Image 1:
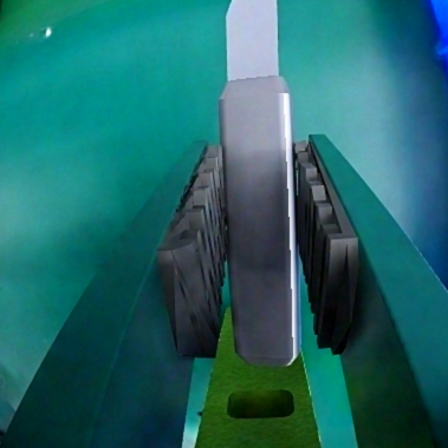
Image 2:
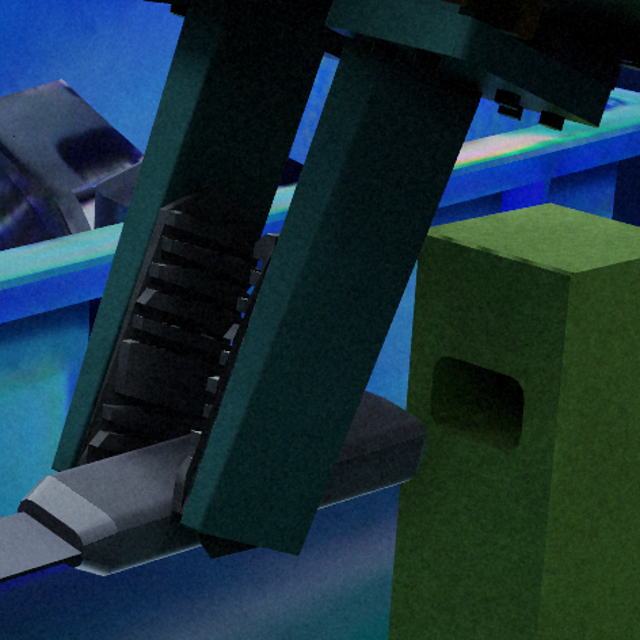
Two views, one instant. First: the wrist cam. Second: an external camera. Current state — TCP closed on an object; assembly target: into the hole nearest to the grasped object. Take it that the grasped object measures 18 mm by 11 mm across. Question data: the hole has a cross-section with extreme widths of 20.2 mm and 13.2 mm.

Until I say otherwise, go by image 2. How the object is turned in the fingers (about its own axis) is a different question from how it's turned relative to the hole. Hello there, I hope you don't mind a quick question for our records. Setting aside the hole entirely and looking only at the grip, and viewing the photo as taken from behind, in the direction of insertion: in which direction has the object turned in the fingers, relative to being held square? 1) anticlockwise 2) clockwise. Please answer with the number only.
2
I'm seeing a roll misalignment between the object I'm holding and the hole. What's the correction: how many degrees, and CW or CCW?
11° CCW
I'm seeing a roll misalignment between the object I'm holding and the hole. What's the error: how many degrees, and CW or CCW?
11° CW
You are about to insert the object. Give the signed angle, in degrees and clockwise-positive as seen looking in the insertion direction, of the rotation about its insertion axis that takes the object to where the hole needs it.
-11°
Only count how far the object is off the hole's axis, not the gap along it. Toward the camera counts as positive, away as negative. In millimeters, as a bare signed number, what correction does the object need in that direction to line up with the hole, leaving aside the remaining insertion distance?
4
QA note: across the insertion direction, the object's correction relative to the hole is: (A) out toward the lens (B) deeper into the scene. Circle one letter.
A
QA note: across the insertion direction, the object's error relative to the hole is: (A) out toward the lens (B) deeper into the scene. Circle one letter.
B
